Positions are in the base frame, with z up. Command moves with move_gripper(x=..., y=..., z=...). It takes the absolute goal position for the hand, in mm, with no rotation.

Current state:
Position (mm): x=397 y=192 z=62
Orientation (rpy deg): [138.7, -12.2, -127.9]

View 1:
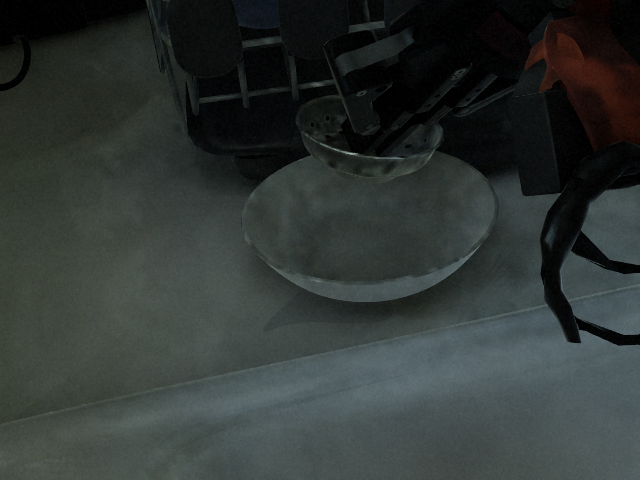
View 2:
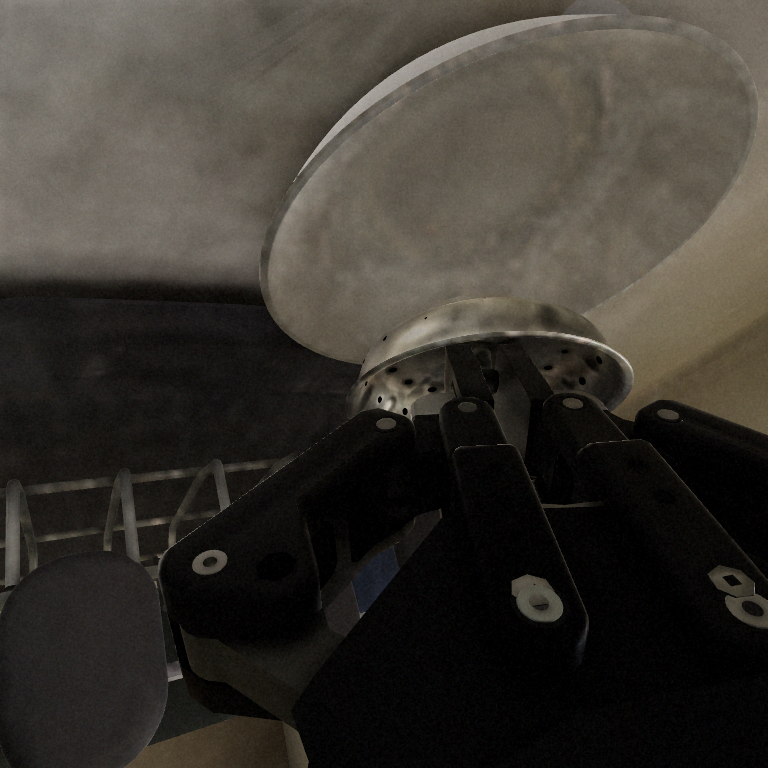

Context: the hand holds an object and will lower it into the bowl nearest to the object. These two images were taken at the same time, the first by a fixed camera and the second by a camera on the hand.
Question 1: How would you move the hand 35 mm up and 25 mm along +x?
move_gripper(x=422, y=192, z=97)
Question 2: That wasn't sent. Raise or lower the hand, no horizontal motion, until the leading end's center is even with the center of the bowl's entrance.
move_gripper(x=397, y=192, z=48)
